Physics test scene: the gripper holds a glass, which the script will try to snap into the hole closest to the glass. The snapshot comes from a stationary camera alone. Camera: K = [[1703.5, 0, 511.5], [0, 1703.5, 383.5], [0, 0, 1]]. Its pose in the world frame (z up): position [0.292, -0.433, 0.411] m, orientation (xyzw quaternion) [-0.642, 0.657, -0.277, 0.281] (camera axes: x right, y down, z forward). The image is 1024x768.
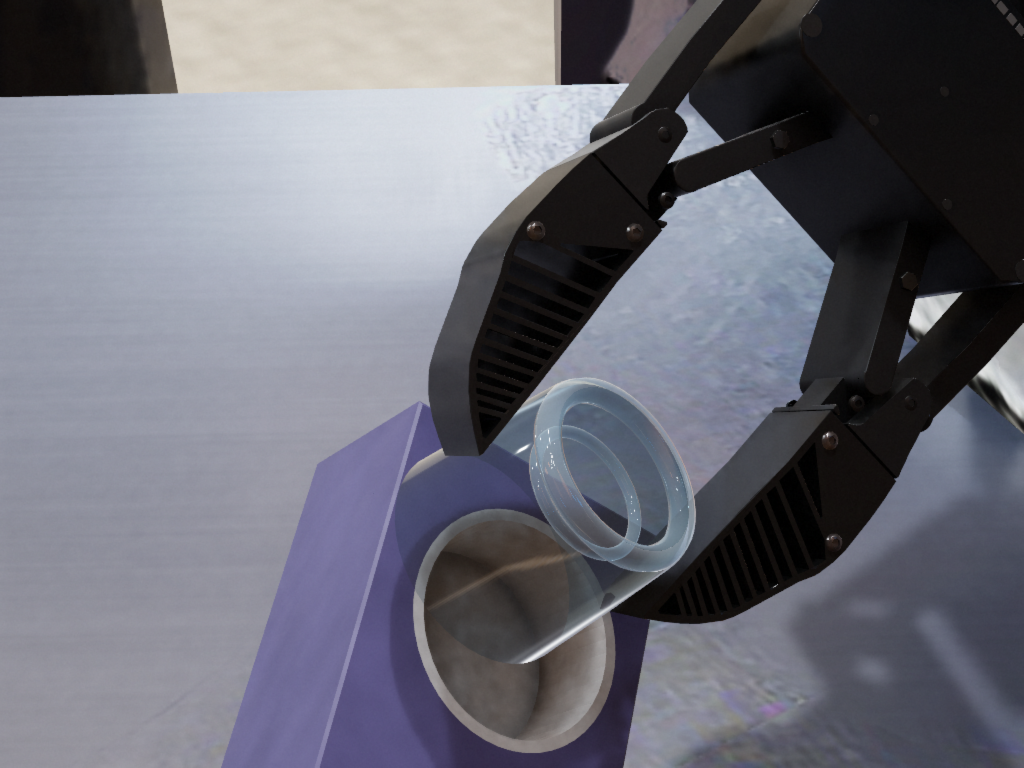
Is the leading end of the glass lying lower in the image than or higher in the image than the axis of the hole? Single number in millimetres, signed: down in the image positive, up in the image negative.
-17.6
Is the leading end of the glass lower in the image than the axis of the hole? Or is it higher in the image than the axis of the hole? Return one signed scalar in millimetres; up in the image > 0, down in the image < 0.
17.6
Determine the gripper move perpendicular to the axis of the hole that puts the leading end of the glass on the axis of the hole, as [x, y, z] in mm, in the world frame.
[-5.2, -15.1, -13.9]
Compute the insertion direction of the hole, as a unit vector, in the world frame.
[0.31, 0.59, -0.75]
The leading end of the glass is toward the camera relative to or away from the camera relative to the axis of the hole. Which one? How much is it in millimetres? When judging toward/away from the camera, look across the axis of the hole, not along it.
11.7 mm toward
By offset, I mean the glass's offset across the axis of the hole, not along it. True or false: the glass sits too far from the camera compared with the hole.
False
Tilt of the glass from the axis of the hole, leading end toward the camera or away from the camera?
Toward
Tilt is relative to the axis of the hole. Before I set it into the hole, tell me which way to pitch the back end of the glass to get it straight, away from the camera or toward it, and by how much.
Toward the camera by 11°
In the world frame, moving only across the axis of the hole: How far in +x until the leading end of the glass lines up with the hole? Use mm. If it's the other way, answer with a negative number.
-5.2
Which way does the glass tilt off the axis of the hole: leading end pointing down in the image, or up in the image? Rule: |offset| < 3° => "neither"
Down
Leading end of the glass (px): (484, 555)
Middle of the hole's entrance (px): (518, 628)
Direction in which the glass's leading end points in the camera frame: [-0.66, 0.47, 0.59]
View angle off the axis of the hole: 39°
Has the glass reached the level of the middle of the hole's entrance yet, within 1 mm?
No
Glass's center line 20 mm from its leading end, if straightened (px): (539, 530)
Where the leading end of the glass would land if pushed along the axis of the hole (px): (449, 572)
